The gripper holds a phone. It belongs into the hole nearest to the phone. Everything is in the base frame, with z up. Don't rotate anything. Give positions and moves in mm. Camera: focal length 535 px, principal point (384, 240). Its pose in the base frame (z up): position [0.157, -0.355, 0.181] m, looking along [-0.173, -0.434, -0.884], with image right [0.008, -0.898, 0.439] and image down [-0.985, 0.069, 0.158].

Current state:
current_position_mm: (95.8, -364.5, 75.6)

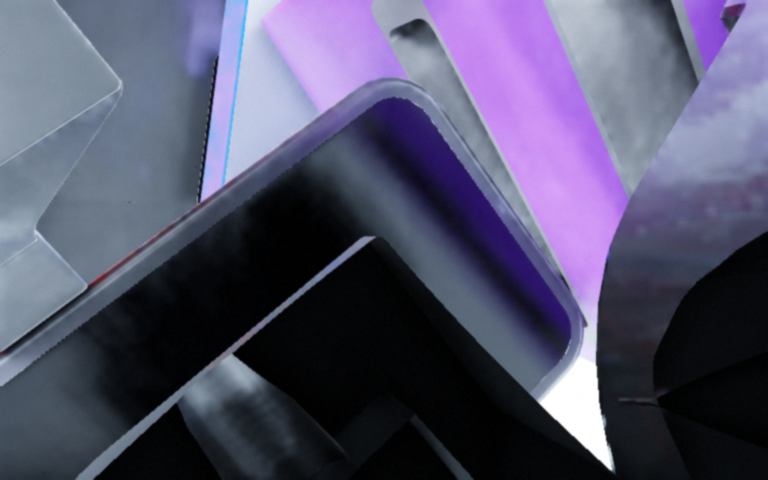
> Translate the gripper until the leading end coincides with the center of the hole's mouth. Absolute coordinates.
(98.5, -364.7, 73.7)
